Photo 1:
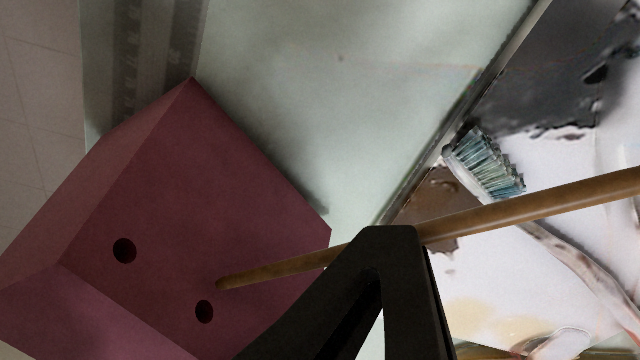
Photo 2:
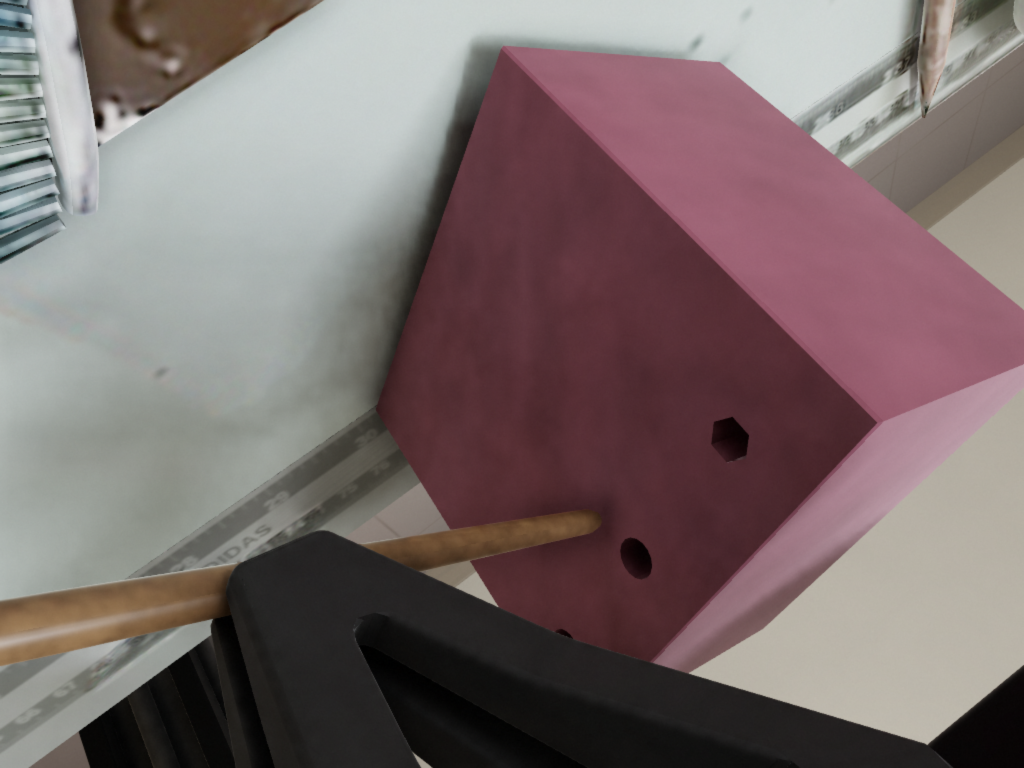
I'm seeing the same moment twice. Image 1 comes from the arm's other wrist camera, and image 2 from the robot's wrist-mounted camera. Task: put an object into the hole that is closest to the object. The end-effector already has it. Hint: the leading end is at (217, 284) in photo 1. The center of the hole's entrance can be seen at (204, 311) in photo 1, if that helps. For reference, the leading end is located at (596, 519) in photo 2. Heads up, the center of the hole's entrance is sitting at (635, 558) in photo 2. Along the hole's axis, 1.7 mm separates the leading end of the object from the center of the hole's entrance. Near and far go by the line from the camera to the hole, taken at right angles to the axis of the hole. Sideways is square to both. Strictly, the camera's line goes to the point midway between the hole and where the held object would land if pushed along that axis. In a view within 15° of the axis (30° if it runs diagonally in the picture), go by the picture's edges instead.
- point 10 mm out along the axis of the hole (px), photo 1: (228, 304)
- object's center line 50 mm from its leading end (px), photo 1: (370, 246)
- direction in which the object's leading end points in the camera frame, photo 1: [-0.89, 0.28, 0.36]
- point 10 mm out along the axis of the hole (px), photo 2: (591, 578)
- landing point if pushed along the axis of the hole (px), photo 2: (603, 516)
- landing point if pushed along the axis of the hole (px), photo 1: (213, 285)
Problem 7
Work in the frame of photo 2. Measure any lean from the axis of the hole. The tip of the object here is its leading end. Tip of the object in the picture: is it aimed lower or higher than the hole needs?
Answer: lower
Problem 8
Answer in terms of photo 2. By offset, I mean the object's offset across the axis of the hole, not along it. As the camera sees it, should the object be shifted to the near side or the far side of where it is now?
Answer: the near side
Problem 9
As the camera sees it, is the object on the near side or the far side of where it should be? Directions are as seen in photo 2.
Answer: the far side
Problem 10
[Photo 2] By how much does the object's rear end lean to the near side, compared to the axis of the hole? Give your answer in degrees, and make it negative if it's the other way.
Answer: 7
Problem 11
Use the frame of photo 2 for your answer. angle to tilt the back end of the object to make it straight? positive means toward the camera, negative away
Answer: -7°
